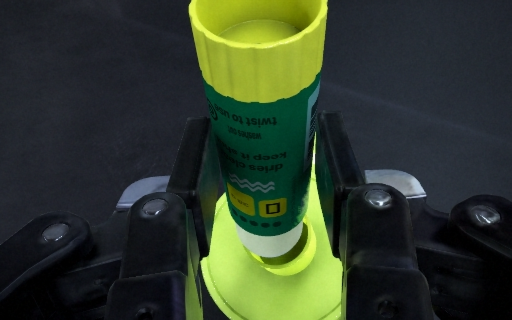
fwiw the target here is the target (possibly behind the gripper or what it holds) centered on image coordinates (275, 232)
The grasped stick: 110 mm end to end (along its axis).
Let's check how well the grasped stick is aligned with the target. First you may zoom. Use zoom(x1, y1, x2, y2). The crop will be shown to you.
zoom(110, 40, 370, 300)
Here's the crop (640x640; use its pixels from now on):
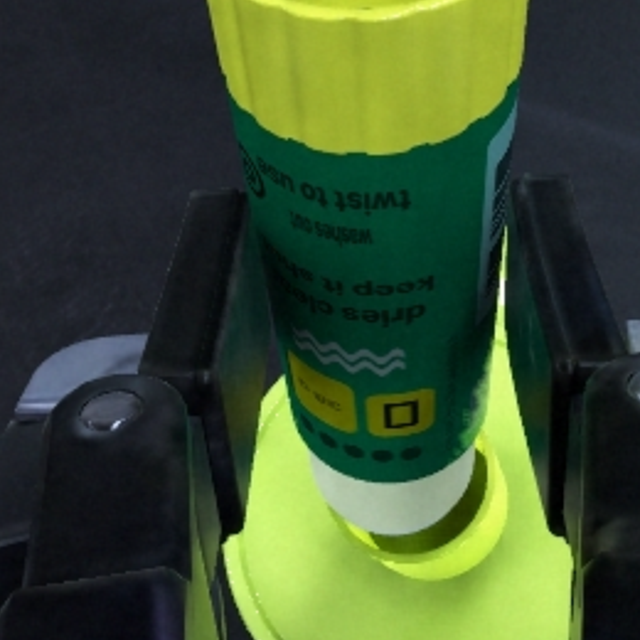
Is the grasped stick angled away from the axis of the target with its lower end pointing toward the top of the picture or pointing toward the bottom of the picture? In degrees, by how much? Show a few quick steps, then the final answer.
Lower end at [392, 468]
50 mm back along its center line: [384, 297]
If it were straight, that would be at [322, 390]
The difference has a component of 94.3 px toward the top of the picture
At about 7.35 px/mm, that's 94.3 / 7.35 = 12.8 mm
Its rear end leans asin(12.8 / 50) = 15° that way, so its lower end points toward the bottom of the picture
=> Down, 15°
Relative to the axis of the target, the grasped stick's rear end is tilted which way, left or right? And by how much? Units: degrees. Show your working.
Lower end at [392, 468]
50 mm back along its center line: [384, 297]
If it were straight, that would be at [322, 390]
The difference has a component of 58.1 px right
At about 7.56 px/mm, that's 58.1 / 7.56 = 7.7 mm
Its rear end leans asin(7.7 / 50) = 9° that way, so its lower end points left
=> Right, 9°
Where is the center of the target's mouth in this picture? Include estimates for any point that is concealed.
[408, 474]
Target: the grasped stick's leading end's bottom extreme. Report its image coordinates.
[393, 537]
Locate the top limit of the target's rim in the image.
[406, 396]
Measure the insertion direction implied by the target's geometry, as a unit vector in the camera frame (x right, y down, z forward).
[0.21, 0.34, 0.92]
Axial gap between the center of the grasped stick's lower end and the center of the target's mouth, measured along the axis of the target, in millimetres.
Can't tell exactly when looking along the axis: roughly 0 to 19 mm. A side view would settle it.
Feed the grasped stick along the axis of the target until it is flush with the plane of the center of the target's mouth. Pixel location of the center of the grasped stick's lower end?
[399, 475]
